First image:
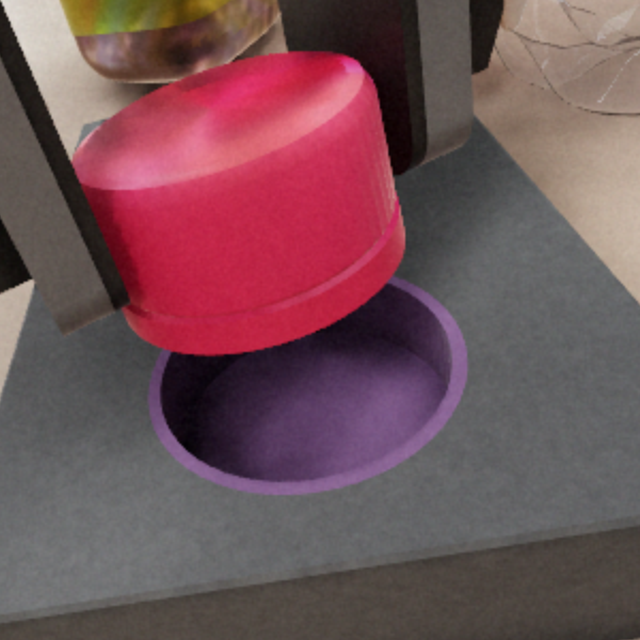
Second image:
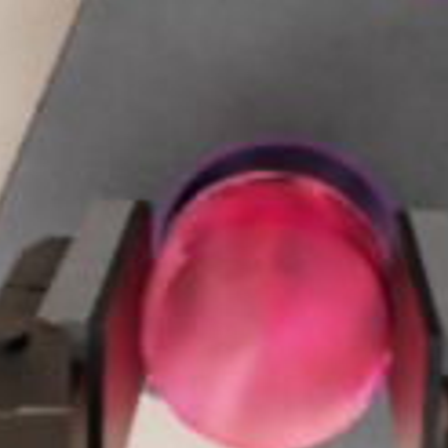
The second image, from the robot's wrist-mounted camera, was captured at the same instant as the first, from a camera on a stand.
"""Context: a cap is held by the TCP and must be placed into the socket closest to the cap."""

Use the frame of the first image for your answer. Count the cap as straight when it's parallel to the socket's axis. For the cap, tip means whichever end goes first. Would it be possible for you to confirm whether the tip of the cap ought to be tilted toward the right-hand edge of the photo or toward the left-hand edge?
It ought to be tilted toward the left-hand edge.

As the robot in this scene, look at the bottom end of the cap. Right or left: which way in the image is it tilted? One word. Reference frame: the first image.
right

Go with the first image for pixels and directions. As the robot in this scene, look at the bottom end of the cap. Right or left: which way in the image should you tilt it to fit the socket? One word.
left

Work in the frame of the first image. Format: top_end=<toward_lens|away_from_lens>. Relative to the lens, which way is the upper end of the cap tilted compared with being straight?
top_end=away_from_lens

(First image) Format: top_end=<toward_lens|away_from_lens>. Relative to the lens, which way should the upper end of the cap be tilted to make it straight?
top_end=toward_lens

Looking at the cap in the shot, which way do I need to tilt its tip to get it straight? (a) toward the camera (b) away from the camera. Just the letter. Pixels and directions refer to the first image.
b

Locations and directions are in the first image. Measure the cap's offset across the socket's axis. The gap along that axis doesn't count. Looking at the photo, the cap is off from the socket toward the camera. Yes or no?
No

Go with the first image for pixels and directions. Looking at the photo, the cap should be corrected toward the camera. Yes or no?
Yes

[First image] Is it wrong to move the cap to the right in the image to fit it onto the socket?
No

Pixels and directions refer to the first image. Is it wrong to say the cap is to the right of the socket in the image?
Yes

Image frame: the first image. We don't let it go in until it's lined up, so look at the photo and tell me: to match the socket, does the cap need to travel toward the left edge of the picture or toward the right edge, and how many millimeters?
Toward the right edge, 1.4 mm
